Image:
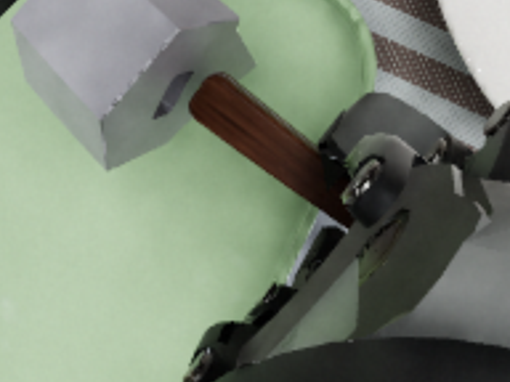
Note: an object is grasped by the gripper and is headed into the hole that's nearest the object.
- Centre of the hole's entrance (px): (172, 95)
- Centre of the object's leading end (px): (200, 87)
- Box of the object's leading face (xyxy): [183, 67, 216, 108]
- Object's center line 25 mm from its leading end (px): (265, 138)
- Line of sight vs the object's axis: 83°
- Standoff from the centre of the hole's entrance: 3 mm
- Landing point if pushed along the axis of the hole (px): (192, 80)
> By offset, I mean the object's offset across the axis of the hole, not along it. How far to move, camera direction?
4 mm toward the camera.
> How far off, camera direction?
4 mm too far from the camera.
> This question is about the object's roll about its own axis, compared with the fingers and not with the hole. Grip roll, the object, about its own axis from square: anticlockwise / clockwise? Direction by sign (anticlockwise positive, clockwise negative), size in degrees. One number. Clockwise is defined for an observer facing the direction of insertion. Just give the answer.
7
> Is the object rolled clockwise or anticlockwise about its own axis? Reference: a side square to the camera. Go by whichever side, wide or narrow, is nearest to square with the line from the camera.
Anticlockwise
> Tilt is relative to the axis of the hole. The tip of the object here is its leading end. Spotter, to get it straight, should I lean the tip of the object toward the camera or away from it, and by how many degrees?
Away from the camera, 12°
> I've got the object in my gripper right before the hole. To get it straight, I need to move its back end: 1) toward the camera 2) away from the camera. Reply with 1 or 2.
1
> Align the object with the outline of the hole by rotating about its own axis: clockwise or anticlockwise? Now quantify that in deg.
9° anticlockwise
